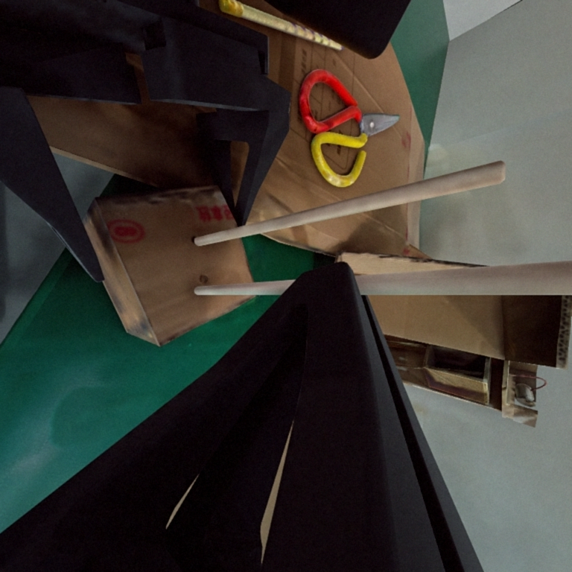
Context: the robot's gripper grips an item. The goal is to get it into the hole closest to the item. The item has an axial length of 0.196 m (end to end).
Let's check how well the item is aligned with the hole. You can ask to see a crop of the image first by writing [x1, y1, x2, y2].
[150, 240, 250, 340]
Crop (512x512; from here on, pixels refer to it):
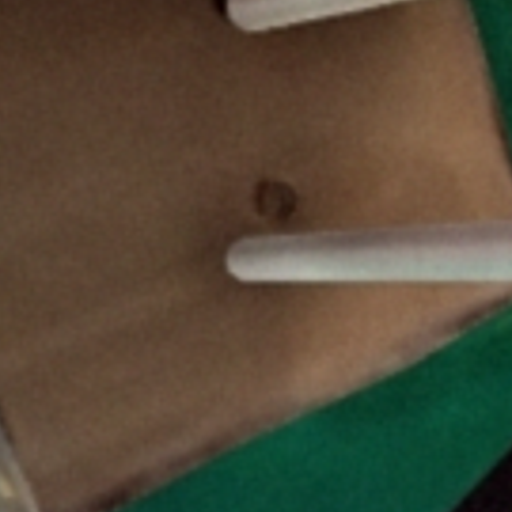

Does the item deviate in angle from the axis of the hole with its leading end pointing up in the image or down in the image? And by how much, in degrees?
down, 2 degrees

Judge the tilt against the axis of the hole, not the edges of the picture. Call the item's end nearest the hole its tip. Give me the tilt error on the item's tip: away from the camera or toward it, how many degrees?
Away from the camera, 5°

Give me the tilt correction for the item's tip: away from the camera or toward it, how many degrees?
Toward the camera, 5°

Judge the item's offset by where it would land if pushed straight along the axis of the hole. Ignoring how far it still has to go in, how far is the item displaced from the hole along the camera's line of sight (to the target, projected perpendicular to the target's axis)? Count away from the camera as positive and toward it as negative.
-5.5 mm

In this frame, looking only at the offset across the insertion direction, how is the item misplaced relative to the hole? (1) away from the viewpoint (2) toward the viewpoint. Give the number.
2
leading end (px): (245, 259)
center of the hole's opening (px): (280, 199)
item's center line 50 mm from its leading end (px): (464, 251)
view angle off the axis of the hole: 26 degrees

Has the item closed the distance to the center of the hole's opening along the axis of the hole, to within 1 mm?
no
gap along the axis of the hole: 3.1 mm
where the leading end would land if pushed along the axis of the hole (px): (233, 258)
